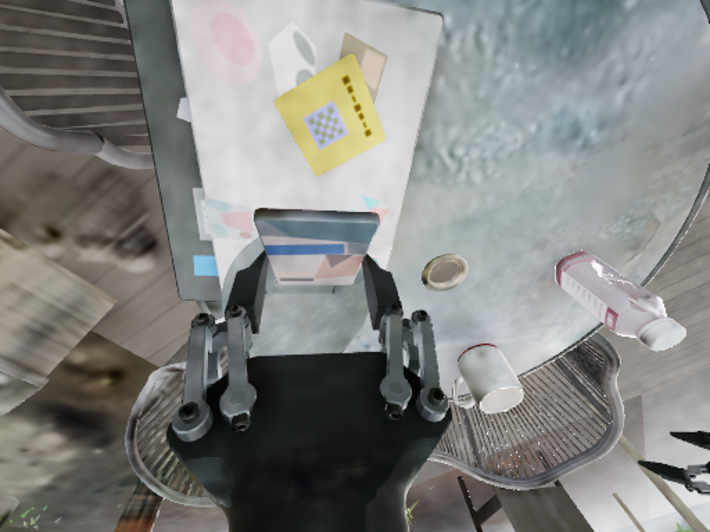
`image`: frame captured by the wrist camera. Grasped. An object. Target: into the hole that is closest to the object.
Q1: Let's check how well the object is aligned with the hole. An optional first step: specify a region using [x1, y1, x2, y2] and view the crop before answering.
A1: [250, 130, 430, 310]
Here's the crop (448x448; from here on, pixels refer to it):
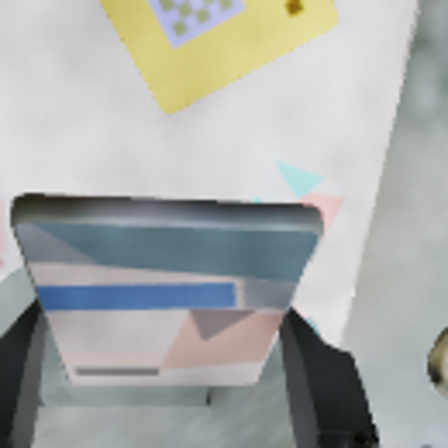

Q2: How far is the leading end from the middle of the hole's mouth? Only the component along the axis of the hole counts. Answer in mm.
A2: Hard to tell from this far: about 7 to 34 mm. A closer look would settle it.
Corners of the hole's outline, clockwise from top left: (33, 385), (210, 385), (211, 405), (31, 405)

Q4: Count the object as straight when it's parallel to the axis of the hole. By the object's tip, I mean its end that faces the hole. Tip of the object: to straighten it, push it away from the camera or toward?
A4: Toward

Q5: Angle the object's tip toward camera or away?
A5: toward
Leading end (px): (164, 376)

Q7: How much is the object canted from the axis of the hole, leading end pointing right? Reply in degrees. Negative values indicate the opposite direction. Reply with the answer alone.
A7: -1
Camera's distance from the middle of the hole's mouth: 26.3 cm
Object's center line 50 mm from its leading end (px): (167, 321)
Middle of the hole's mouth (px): (123, 395)

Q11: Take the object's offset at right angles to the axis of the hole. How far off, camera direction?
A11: 2.4 mm too close to the camera.

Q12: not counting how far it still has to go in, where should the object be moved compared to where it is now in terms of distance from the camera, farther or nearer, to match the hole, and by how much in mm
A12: farther, 2.4 mm
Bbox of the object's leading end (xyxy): [71, 367, 253, 386]
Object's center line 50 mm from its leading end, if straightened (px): (163, 316)
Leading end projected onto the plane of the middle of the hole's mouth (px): (164, 397)
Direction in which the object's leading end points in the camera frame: [-0.15, 0.36, 0.92]
